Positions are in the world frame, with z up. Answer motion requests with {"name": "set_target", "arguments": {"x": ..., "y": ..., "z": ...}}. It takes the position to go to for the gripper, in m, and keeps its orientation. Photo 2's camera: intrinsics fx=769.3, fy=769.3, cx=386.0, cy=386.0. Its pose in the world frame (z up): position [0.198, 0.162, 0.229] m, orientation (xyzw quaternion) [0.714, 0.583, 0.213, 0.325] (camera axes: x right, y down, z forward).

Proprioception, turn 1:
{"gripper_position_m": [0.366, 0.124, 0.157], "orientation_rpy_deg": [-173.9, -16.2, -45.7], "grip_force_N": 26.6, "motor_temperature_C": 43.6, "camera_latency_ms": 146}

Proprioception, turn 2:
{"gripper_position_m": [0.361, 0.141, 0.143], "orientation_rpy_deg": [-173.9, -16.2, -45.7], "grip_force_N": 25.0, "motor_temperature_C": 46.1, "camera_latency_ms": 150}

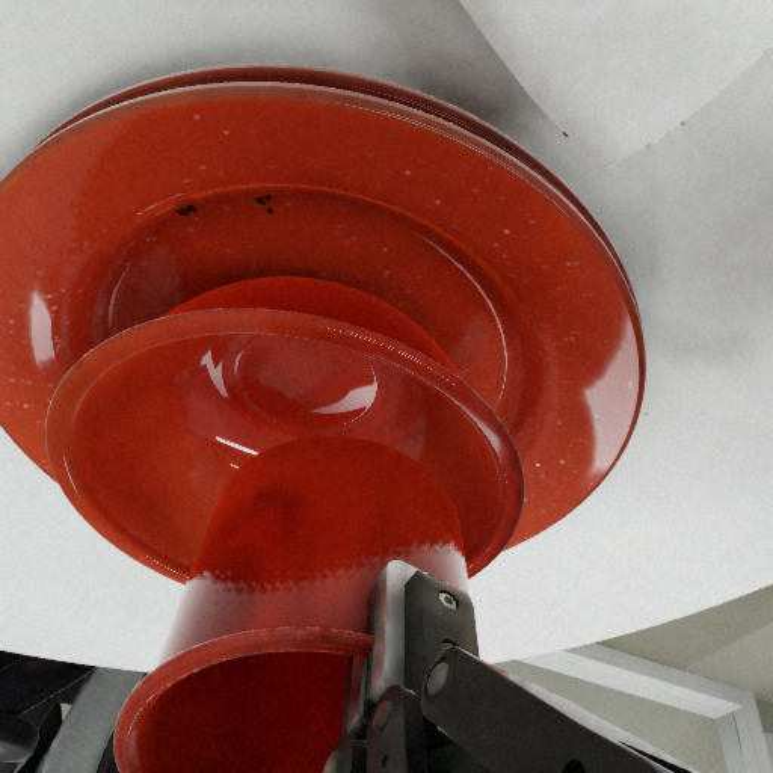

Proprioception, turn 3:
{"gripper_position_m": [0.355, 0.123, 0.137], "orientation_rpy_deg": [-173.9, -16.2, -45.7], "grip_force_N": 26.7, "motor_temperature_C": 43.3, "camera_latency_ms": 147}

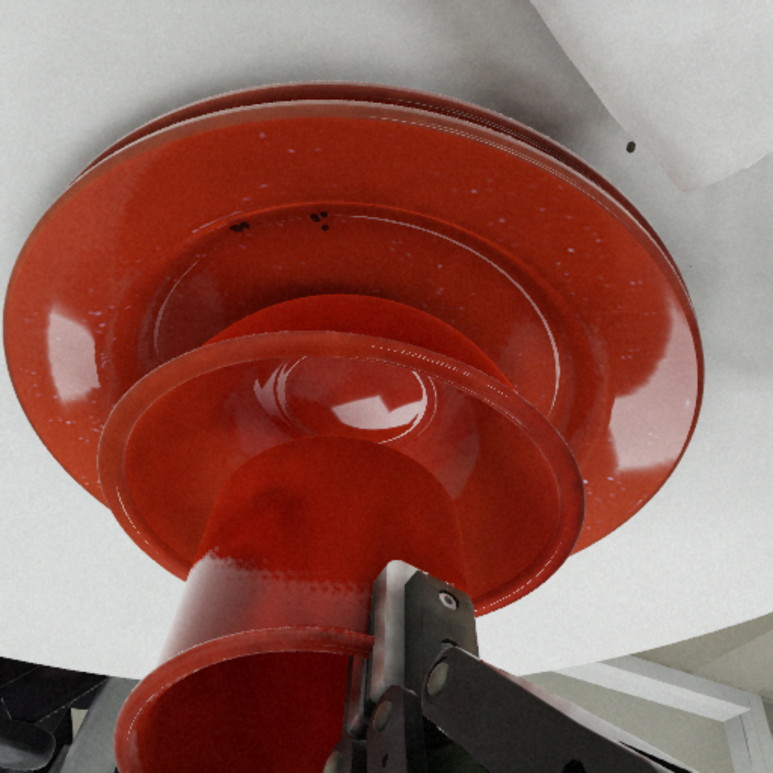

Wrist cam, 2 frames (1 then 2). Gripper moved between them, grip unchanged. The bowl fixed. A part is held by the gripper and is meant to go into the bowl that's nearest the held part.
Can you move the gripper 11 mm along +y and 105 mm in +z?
{"name": "set_target", "arguments": {"x": 0.355, "y": 0.134, "z": 0.242}}
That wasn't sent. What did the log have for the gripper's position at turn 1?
[0.366, 0.124, 0.157]
